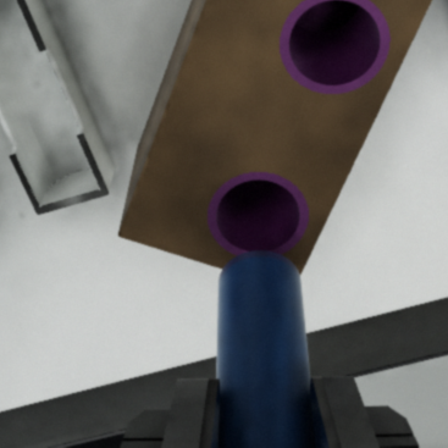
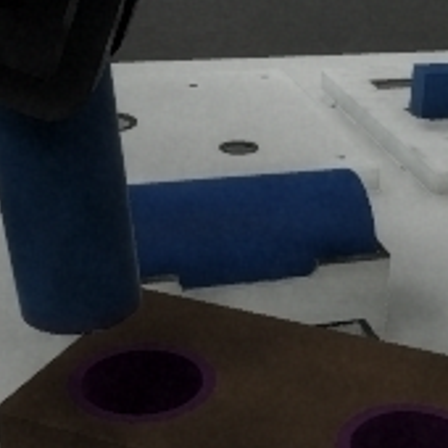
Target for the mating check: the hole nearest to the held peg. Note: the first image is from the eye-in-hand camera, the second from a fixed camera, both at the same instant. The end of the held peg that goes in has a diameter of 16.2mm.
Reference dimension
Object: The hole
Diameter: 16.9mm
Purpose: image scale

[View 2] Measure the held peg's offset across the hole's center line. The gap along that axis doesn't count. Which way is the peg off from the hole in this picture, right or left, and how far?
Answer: Left, 7 mm
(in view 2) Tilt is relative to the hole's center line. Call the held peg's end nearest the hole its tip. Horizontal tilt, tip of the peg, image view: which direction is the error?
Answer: Right
